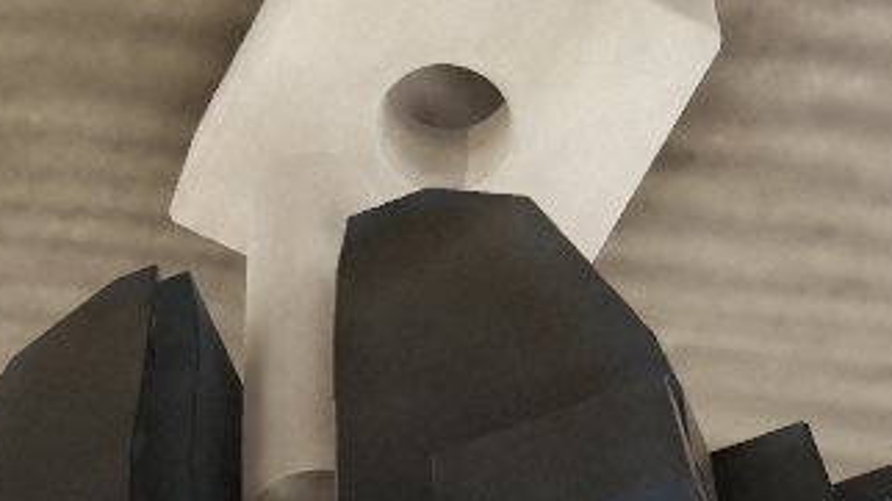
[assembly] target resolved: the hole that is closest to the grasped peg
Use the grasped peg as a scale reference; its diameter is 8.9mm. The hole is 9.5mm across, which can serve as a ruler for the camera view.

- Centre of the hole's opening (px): (444, 131)
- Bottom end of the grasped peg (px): (313, 208)
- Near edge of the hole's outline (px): (454, 66)
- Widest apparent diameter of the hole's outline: 138 px
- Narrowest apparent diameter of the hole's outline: 129 px
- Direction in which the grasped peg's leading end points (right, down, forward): [0.07, -0.36, 0.93]
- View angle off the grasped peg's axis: 22.6 degrees
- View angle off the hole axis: 20.0 degrees
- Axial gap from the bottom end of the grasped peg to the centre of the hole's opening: 8.8 mm
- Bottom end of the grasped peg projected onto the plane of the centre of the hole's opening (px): (323, 163)
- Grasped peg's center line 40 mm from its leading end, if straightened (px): (259, 473)
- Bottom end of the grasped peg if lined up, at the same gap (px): (440, 175)

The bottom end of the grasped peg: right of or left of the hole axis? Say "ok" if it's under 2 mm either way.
Left

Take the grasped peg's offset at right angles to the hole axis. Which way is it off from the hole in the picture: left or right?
Left

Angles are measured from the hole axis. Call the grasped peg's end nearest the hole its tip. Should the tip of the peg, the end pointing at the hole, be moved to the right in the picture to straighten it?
Yes

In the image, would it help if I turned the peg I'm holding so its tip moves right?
Yes

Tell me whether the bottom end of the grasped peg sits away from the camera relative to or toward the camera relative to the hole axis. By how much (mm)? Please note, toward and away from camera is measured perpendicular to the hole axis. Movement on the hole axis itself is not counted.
Away, 3.7 mm

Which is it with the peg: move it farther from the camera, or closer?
Move it closer to the camera, 3.7 mm.
